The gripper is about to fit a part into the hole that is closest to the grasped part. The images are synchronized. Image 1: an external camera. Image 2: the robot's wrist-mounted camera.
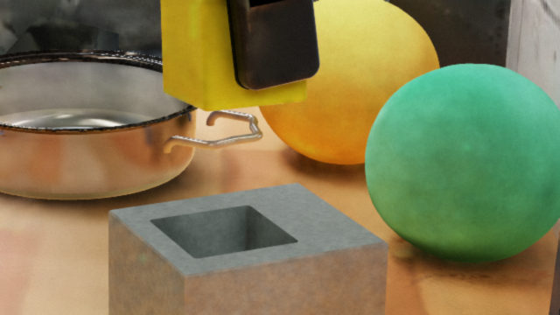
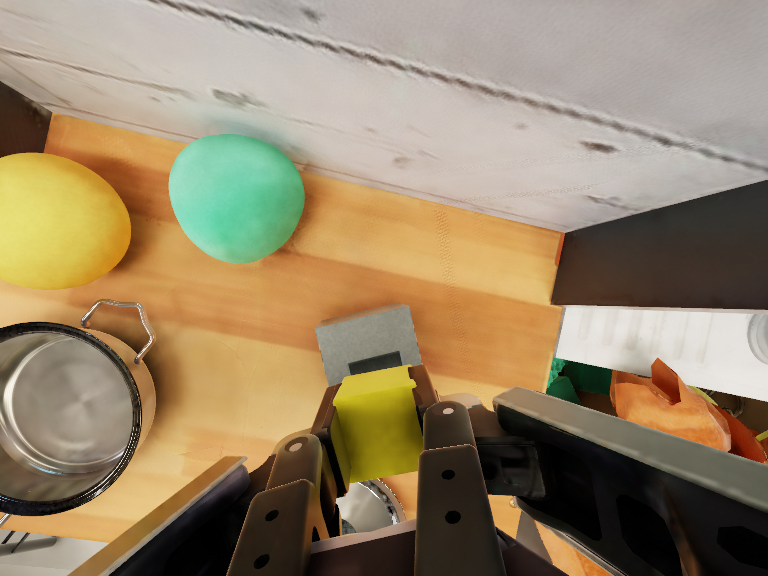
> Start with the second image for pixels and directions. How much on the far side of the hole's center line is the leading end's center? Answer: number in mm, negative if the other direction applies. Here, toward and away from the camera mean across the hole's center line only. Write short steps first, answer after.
The second image: leading end at (384, 403), hole at (380, 384)
The first image: leading end at (234, 97), hole at (223, 230)
Let g be the gap along the axis, d the offset away from the second image's camera, and s the offset to the right in the second image
s ≈ -0.8 mm
In the second image it looks 7.8 mm out along the axis: 0.29 g + 0.96 d + 0.01 s = 7.8
In the first image it looks 35.0 mm out along the axis: 0.93 g - 0.17 d - 0.32 s = 35.0
Solving: g = 36.8 mm, d = -3.0 mm
Answer: -3.0
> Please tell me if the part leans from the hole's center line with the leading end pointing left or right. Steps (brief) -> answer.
Leading end at (384, 403)
20 mm back along its center line: (383, 423)
If it were straight, that would be at (389, 422)
The difference has a component of 6.1 px left
At about 2.77 px/mm, that's 6.1 / 2.77 = 2.2 mm
Its back end leans asin(2.2 / 20) = 6° that way, so its leading end points right
Answer: right
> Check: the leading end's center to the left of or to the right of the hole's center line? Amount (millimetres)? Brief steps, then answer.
Leading end at (384, 403), hole at (380, 384)
Gap along the axis ≈ 36.8 mm
Pushed straight in, it lands at (377, 379)
Its miss has a component of 1.5 px left
Scale that way ≈ 1.89 px/mm
Offset = 1.5 / 1.89 = 0.8 mm
Answer: 0.8 mm left
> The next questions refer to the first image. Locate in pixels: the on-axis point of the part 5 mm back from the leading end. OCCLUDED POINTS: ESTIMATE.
(233, 78)
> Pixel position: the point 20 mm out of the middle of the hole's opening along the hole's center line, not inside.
(224, 160)
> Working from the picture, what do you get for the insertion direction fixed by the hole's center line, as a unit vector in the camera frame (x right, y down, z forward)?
[-0.03, 0.95, 0.32]
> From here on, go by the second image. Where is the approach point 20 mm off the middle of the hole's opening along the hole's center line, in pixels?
(384, 396)
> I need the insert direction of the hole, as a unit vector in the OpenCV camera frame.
[-0.09, -0.01, 1.00]
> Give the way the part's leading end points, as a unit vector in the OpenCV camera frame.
[0.02, -0.02, 1.00]
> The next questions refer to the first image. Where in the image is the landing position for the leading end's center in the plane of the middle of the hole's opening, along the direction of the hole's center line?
(231, 228)
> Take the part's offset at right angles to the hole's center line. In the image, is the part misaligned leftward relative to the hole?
No
